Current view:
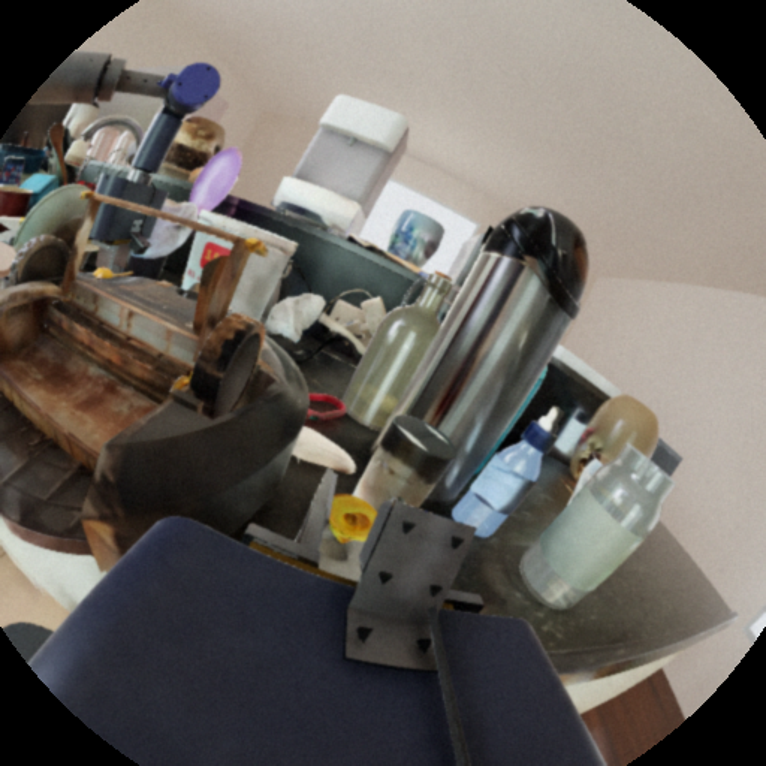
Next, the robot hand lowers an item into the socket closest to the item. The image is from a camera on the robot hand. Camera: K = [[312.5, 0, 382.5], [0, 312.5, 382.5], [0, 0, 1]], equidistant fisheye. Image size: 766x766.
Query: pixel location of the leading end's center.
(343, 532)
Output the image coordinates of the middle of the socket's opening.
(335, 545)
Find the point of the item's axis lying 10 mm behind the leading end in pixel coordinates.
(349, 523)
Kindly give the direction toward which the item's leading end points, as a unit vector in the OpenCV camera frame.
[-0.44, 0.85, 0.28]
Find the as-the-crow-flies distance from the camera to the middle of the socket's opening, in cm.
21.9 cm
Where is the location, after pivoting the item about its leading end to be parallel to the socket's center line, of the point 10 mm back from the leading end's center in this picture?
(349, 523)
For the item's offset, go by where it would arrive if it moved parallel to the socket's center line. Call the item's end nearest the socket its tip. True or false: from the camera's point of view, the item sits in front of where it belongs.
True
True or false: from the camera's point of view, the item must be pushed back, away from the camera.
True
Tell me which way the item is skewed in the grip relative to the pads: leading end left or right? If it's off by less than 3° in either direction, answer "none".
none
